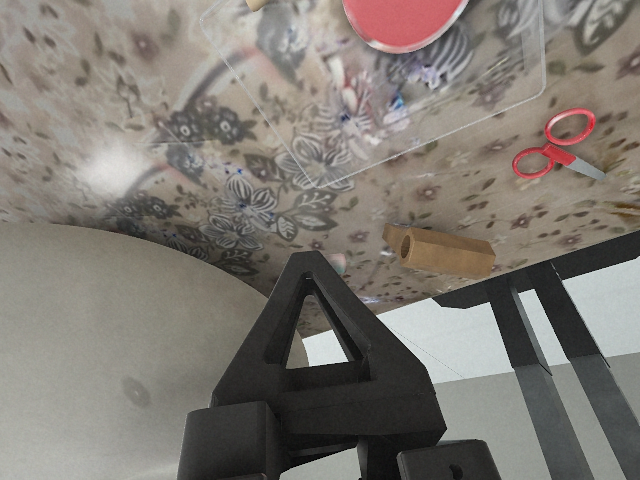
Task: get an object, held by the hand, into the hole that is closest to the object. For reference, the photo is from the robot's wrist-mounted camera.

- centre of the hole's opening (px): (405,246)
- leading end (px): (344,263)
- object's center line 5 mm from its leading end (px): (335,264)
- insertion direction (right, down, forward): [0.98, 0.18, 0.05]
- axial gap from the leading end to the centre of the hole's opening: 28.9 mm
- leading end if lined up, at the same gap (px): (350,236)
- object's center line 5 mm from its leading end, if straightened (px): (335,261)
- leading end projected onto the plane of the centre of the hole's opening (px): (399,273)
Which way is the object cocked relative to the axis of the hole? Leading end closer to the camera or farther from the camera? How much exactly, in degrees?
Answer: 1 degree farther
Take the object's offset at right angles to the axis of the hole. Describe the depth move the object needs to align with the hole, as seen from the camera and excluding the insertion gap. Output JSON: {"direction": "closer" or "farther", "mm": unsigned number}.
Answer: {"direction": "closer", "mm": 2.3}
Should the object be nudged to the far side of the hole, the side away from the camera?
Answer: No
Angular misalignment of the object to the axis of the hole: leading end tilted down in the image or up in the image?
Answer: up
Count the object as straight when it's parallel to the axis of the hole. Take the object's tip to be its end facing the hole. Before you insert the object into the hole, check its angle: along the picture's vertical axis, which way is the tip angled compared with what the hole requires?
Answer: Up
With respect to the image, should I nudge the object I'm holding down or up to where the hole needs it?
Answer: up
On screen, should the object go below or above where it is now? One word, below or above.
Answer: above
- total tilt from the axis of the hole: 17 degrees
